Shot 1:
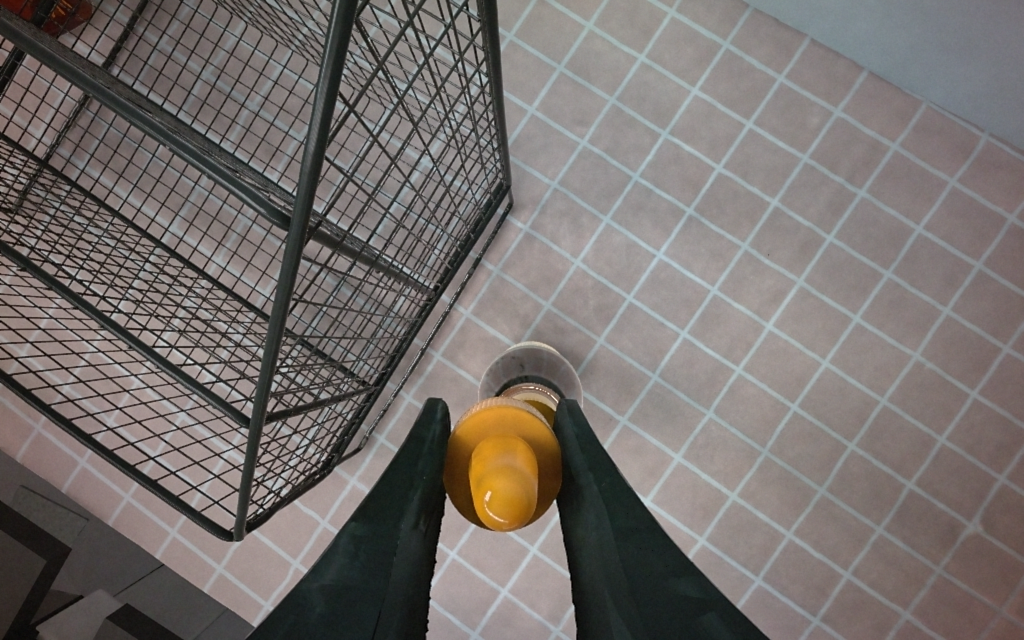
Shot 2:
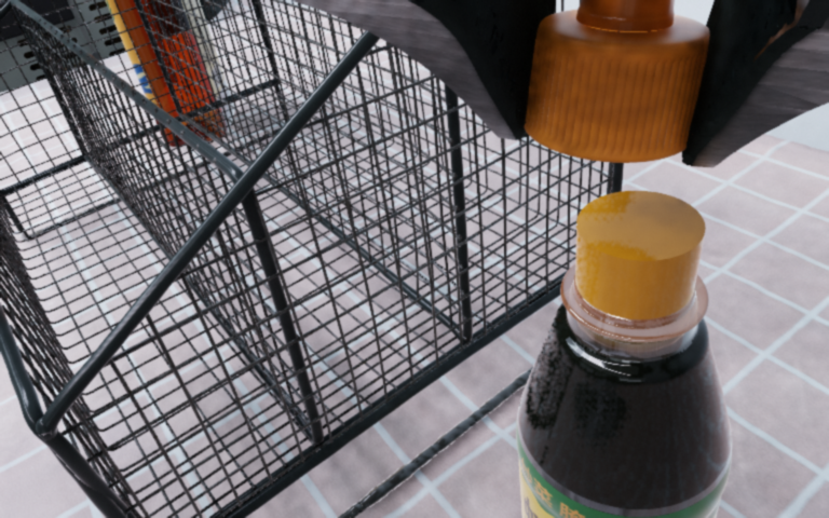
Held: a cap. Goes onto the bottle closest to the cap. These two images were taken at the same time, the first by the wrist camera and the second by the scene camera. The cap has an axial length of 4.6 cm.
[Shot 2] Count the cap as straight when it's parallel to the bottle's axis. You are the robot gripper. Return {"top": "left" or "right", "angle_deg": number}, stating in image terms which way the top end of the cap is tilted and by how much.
{"top": "right", "angle_deg": 5.7}
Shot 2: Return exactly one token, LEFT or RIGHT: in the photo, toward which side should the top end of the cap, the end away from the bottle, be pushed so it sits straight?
LEFT
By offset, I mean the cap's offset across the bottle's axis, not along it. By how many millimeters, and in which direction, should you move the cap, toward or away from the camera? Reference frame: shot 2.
1.8 mm toward the camera
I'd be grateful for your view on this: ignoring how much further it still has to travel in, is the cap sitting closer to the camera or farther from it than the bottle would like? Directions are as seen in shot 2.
farther
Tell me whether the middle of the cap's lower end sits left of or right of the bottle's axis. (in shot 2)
left
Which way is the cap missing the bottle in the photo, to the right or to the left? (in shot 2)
It's missing it to the left.
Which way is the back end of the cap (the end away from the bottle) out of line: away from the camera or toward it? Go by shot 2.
Away from the camera
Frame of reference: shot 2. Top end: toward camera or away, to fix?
toward
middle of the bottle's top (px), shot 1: (528, 436)
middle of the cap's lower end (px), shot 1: (501, 451)
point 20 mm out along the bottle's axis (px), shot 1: (528, 456)
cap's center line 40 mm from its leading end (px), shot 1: (504, 495)
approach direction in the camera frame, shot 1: [0.06, 0.02, 1.00]
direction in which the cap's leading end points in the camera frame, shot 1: [-0.04, 0.14, 0.99]
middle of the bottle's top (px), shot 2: (638, 223)
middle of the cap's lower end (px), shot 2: (605, 130)
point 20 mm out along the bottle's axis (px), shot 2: (647, 136)
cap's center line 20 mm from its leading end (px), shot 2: (622, 23)
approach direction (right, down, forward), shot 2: [0.14, 0.79, 0.60]
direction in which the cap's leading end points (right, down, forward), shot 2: [0.01, 0.84, 0.54]
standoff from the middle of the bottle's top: 2.04 cm
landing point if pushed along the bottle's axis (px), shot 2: (601, 216)
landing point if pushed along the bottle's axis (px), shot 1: (506, 432)
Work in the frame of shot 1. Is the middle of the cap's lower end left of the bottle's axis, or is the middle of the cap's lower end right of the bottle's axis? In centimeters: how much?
left, 0.79 cm
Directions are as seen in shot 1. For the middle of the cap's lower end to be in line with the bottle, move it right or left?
right
